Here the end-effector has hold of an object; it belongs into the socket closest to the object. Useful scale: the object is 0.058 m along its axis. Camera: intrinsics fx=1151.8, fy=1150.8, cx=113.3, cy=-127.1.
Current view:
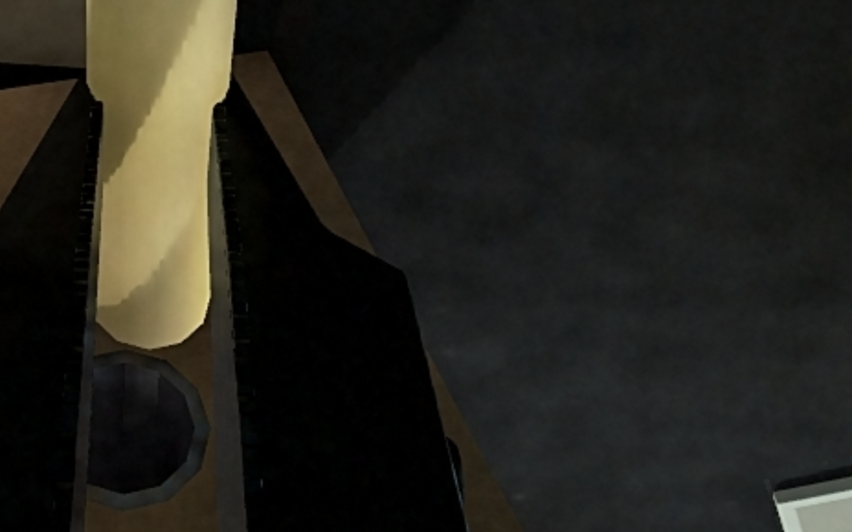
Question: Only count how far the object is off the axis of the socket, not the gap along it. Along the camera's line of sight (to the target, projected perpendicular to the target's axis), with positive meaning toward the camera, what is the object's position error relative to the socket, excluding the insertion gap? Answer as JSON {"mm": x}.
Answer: {"mm": -3}
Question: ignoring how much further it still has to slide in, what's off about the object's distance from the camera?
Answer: it's too far
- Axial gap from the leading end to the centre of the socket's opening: 2.1 cm
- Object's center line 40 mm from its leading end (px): [160, 32]
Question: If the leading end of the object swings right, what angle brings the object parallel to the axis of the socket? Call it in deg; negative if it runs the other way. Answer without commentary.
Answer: -1
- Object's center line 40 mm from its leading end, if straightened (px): [164, 22]
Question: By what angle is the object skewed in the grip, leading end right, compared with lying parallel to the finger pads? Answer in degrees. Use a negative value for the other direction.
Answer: 0
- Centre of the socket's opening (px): [124, 425]
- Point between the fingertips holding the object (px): [156, 73]
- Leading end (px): [149, 294]
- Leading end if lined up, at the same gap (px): [129, 315]
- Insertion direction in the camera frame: [-0.02, 0.85, 0.53]
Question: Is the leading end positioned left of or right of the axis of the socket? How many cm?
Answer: Right, 0.2 cm
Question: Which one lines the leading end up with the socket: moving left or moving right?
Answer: Left
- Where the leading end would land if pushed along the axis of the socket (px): [142, 404]
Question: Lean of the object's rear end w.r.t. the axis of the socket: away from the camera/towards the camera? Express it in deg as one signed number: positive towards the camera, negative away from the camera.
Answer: +2
